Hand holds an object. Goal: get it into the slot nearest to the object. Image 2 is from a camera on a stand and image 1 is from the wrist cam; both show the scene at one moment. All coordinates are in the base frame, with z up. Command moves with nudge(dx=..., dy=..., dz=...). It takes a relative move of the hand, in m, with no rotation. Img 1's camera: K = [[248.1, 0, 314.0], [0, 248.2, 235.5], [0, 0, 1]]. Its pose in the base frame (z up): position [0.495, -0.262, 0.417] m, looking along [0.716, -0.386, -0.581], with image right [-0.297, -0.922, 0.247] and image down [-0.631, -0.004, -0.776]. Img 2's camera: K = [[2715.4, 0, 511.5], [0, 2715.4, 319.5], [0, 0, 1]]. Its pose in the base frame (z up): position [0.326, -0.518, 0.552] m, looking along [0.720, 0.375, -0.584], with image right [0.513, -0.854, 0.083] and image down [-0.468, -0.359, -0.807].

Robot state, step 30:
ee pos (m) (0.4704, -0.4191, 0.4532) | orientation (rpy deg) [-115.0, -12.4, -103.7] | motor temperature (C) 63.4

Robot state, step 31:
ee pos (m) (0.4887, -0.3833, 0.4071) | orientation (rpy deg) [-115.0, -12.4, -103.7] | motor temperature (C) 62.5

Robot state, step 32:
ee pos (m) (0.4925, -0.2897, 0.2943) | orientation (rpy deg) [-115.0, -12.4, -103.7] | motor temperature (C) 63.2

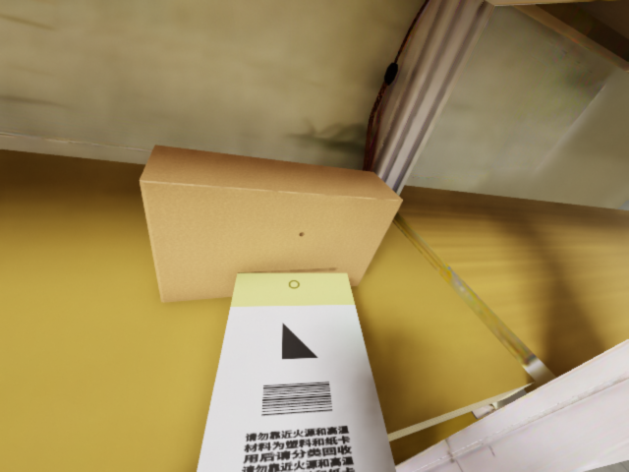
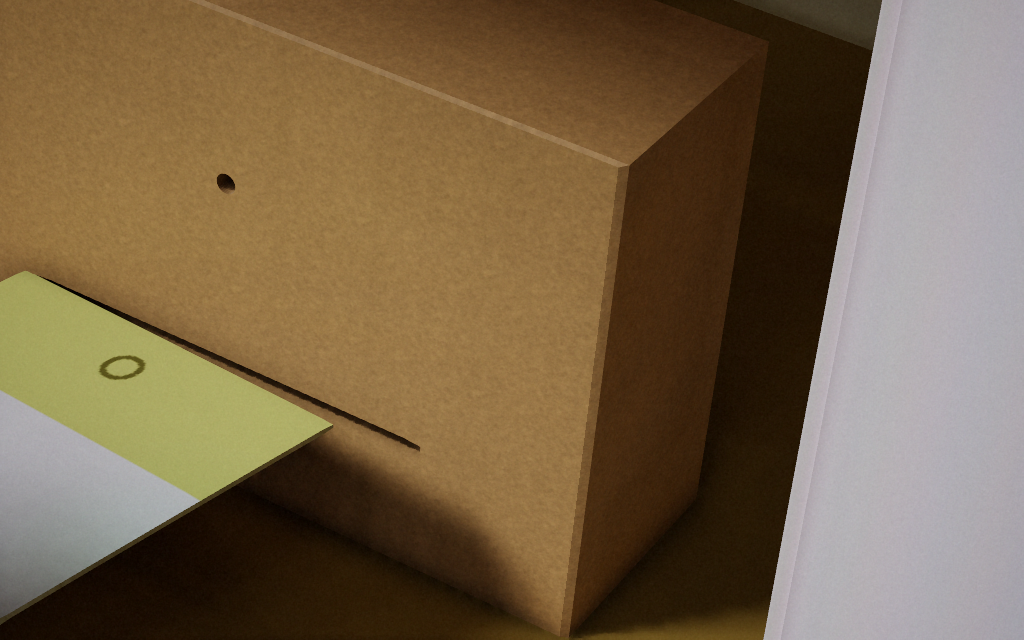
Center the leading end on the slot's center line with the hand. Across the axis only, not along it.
nudge(dx=0.0000, dy=-0.0026, dz=-0.0088)
